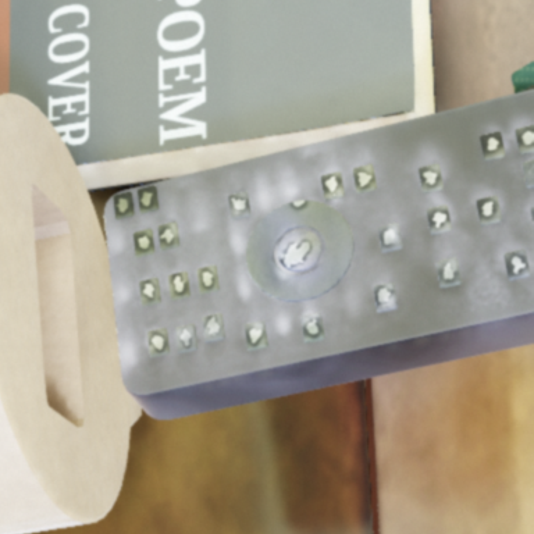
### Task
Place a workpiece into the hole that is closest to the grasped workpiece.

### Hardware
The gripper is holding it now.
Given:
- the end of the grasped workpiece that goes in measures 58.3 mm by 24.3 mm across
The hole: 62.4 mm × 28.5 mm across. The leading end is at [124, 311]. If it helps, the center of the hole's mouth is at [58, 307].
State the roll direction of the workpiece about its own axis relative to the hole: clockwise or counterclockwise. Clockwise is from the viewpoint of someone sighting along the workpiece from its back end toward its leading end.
Clockwise

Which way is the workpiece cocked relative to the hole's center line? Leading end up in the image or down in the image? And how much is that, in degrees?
1 degree down

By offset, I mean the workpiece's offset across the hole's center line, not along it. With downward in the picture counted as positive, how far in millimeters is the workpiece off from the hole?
+4.4 mm

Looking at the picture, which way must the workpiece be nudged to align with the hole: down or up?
Up
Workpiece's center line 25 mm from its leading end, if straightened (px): [216, 292]
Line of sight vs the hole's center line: 72 degrees
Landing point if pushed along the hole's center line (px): [54, 325]
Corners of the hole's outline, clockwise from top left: [30, 180], [69, 218], [85, 433], [46, 404]
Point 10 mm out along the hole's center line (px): [93, 300]

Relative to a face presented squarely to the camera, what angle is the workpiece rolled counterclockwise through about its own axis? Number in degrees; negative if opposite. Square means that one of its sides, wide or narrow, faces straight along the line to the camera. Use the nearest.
-25

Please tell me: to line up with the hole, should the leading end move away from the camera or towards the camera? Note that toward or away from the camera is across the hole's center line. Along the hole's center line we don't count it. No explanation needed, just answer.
Away

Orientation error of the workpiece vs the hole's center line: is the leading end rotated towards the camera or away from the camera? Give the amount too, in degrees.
3 degrees towards

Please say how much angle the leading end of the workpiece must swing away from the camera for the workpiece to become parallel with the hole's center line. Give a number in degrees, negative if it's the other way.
3
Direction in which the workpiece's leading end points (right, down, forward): [-0.93, 0.21, 0.30]
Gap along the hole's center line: 19.5 mm
